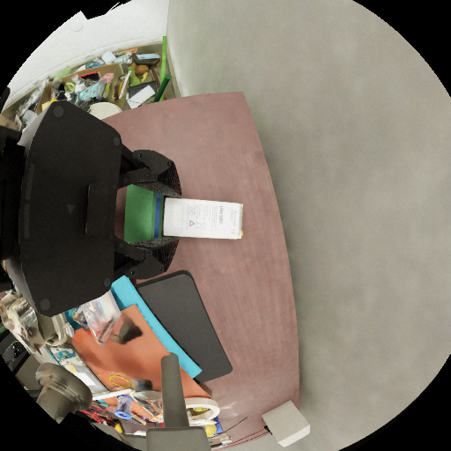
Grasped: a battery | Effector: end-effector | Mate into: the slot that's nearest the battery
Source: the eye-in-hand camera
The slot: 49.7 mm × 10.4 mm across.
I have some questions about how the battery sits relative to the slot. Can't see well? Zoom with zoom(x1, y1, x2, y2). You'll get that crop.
zoom(100, 120, 270, 290)
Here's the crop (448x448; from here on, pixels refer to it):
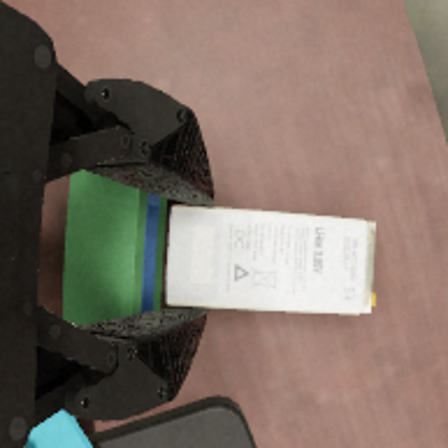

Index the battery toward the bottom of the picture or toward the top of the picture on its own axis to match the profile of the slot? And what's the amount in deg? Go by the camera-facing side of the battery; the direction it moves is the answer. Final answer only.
down, 3.9°

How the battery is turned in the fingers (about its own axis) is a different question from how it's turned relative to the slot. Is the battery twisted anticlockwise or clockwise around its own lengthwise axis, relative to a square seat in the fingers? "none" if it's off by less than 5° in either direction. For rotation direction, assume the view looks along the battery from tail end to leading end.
none

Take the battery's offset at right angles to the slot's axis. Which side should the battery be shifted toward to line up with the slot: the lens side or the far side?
the lens side

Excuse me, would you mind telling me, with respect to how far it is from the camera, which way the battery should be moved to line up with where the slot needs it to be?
Nearer the camera

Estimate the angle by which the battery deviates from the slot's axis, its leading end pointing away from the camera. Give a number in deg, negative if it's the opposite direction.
-19.1

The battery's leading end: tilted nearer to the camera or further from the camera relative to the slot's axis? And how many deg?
nearer, 19.1°

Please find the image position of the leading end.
[167, 254]

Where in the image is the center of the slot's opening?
[149, 260]

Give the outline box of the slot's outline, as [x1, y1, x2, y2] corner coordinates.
[141, 200, 159, 319]

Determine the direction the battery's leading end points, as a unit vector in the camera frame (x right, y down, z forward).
[-0.97, -0.06, -0.25]

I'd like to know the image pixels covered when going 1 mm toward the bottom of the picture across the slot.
2.4

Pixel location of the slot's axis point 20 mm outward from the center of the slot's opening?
[192, 263]

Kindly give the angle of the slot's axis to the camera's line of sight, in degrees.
63.2°

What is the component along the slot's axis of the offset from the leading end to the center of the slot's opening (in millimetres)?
5.0 mm

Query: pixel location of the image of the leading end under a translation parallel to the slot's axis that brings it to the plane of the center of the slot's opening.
[157, 253]
